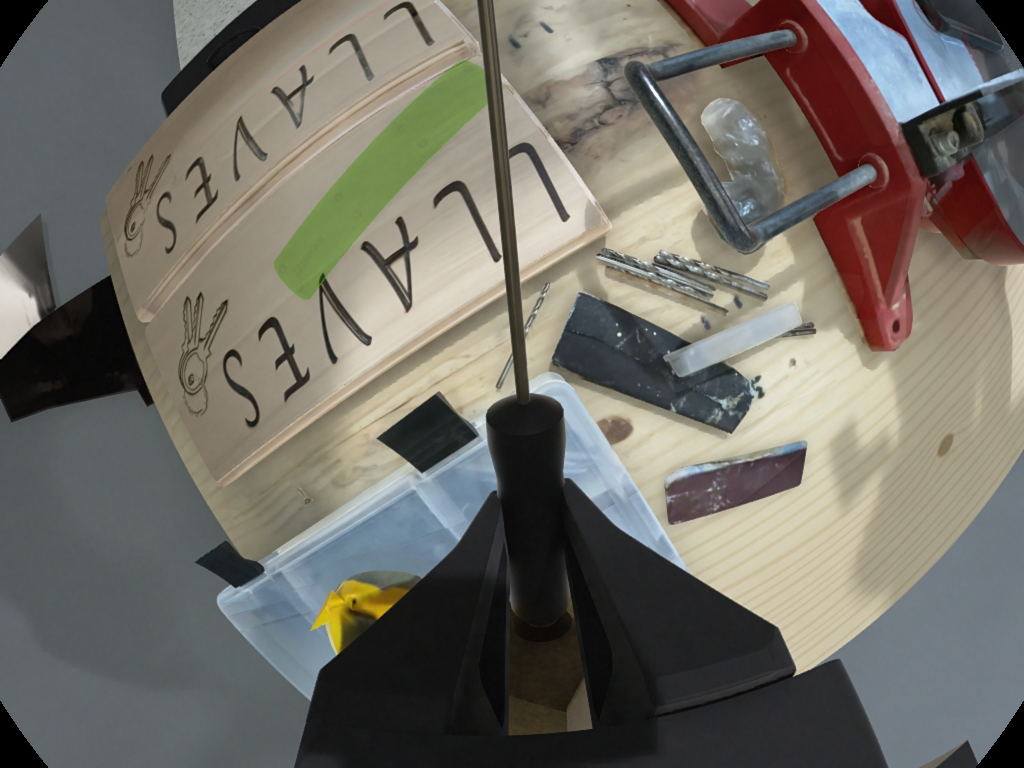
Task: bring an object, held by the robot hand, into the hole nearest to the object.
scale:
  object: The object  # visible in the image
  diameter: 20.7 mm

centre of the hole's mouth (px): [542, 622]
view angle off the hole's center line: 48°
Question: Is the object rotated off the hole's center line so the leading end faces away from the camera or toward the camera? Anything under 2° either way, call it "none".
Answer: away
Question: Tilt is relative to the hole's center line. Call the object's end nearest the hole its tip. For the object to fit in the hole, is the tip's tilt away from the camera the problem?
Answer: Yes
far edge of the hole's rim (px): [540, 604]
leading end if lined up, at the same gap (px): [541, 614]
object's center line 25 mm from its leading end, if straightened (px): [536, 556]
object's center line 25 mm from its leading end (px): [538, 573]
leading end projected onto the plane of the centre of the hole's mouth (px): [541, 619]
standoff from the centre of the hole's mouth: 0.0042 m
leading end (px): [541, 611]
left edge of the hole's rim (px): [512, 624]
